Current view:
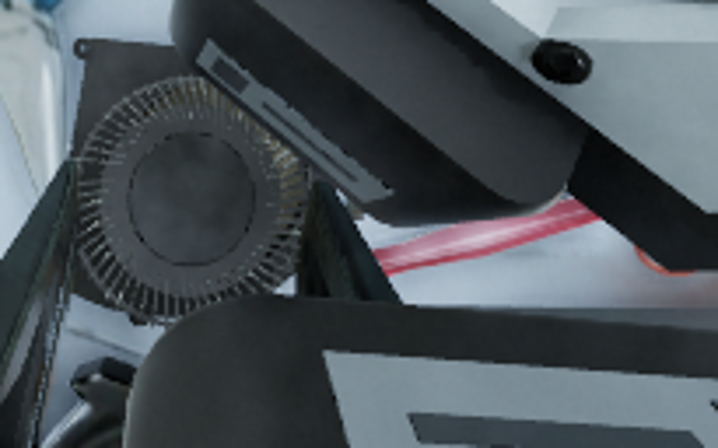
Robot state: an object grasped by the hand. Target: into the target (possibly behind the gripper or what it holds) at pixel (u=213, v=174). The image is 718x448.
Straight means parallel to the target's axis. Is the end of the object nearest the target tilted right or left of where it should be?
left
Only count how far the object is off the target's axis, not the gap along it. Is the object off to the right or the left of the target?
It's off to the left.
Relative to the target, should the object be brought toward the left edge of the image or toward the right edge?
It should be brought toward the right edge.
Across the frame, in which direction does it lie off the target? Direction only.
left
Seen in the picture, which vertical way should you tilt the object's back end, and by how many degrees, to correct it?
Down, 9°
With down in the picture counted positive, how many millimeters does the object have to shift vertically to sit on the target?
2.9 mm
